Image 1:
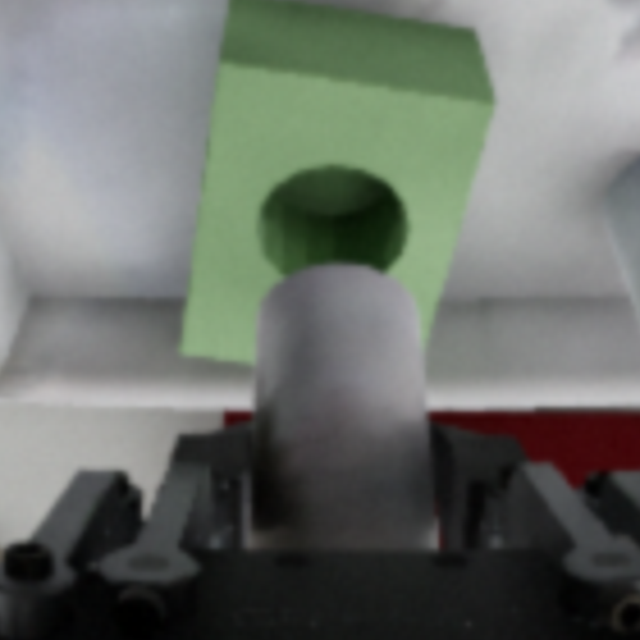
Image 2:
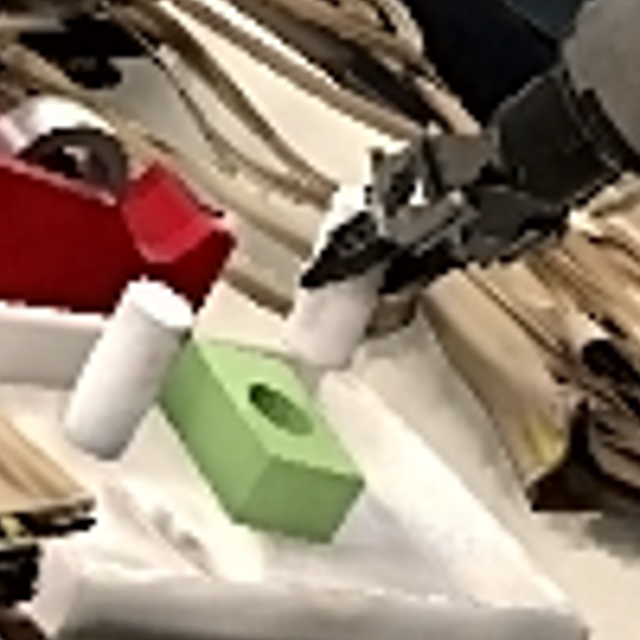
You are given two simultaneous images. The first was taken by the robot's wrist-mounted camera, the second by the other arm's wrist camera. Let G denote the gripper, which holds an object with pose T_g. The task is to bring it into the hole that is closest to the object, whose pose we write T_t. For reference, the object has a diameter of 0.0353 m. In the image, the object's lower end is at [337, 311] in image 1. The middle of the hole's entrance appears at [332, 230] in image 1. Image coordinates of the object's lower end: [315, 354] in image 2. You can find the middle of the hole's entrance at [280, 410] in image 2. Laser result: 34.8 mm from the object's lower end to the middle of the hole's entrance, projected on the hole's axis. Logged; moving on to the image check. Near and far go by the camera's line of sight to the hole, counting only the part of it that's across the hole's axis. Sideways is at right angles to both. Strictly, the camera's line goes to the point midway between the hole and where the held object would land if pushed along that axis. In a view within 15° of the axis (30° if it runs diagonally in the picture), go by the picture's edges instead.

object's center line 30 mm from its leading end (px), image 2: [337, 296]
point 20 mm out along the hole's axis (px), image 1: [333, 279]
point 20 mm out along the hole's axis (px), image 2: [299, 376]

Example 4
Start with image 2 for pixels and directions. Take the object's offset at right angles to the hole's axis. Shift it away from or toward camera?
Away

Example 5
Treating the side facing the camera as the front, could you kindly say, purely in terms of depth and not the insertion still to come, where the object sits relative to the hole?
In front of it
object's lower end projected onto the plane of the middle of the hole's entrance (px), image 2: [282, 413]

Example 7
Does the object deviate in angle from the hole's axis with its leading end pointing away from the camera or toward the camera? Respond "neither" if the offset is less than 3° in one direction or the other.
toward

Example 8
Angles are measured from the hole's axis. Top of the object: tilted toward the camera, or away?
Away
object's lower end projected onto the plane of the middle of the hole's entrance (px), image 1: [335, 221]
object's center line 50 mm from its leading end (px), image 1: [342, 504]

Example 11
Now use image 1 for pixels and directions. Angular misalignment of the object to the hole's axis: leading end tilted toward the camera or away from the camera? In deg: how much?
toward, 9°

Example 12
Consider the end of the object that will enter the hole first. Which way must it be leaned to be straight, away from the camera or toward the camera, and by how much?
Away from the camera, 9°
